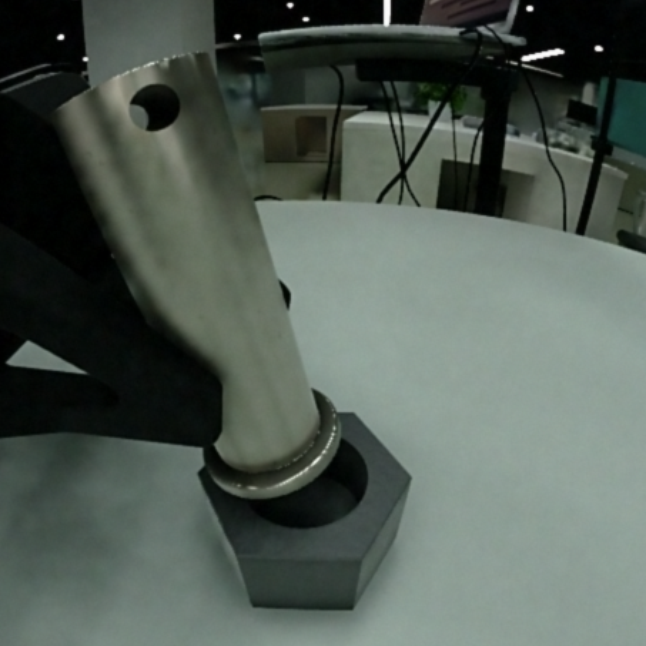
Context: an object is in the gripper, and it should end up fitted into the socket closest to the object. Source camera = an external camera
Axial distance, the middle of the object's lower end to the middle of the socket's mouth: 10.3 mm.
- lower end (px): (272, 442)
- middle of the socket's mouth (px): (303, 473)
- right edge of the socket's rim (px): (367, 469)
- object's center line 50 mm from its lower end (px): (164, 178)
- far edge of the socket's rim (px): (299, 429)
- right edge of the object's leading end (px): (340, 427)
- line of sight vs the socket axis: 40°
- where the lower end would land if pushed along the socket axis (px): (276, 477)
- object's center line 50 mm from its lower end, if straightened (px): (249, 157)

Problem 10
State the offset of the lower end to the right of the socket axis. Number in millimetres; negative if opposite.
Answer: -6

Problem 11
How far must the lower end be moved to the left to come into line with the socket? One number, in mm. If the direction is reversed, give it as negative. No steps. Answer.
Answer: -6

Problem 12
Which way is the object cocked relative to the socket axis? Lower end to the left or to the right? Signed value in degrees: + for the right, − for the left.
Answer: 12

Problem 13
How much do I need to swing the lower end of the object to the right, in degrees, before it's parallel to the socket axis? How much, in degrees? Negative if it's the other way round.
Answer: -12

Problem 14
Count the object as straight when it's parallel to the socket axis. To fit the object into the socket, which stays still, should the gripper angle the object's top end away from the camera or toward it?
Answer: Angle the top end 2 degrees away from the camera.

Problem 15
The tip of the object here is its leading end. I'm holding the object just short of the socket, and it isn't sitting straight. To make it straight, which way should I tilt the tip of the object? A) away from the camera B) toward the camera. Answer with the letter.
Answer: B
